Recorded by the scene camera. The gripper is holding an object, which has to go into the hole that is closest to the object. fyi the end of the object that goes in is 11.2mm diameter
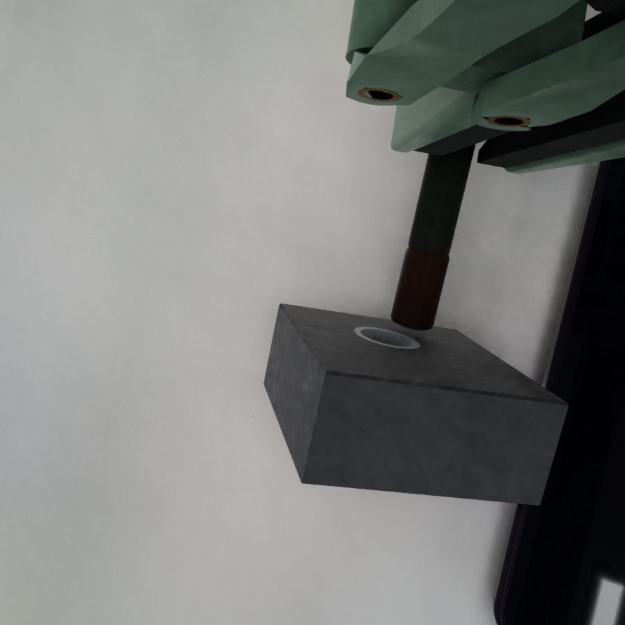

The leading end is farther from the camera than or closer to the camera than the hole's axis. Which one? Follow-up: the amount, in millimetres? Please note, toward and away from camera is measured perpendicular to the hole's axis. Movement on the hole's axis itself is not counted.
8.5 mm farther
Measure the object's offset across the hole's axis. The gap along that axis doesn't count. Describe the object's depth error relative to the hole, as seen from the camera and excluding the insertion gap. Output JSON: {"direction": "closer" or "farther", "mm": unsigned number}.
{"direction": "farther", "mm": 8.5}
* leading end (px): [410, 325]
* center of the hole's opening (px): [386, 337]
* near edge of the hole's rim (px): [384, 343]
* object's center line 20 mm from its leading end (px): [428, 249]
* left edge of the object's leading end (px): [389, 320]
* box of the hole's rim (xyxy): [360, 328, 413, 346]
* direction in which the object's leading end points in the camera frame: [-0.18, 0.96, 0.19]
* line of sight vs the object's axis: 77°
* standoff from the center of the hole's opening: 2.6 mm
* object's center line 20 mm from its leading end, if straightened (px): [428, 249]
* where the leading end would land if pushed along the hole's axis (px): [408, 334]
